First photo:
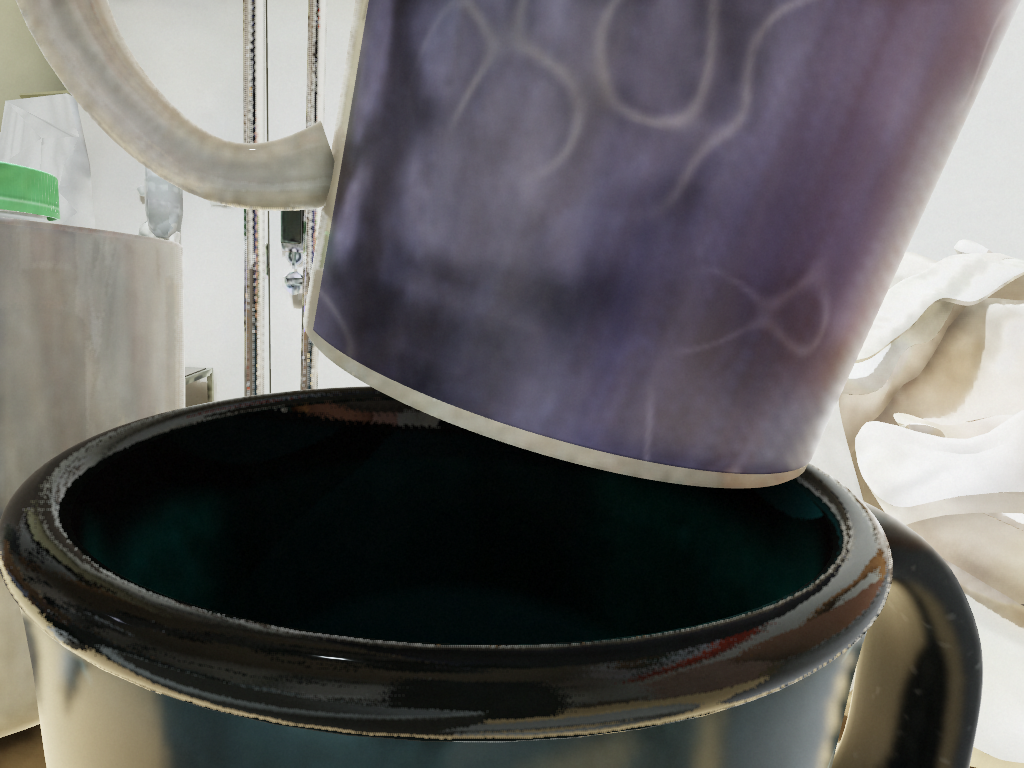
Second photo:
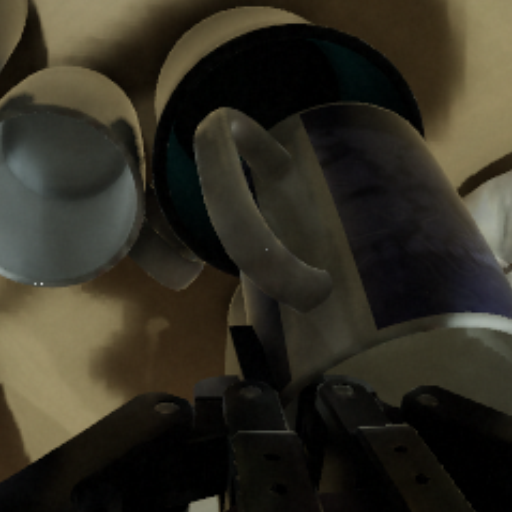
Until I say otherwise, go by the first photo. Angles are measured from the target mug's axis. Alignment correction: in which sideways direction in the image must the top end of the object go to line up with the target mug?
Left
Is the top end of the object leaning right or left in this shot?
Right.
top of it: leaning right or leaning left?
right
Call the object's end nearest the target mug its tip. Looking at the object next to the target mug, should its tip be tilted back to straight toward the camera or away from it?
Its tip should be tilted back toward the camera.
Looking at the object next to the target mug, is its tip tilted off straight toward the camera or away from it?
Its tip is tilted off away from the camera.
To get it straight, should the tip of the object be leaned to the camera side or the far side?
Lean it 6° to the camera side.
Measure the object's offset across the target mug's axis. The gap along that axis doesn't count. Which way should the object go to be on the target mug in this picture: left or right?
left
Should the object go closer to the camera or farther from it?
Closer
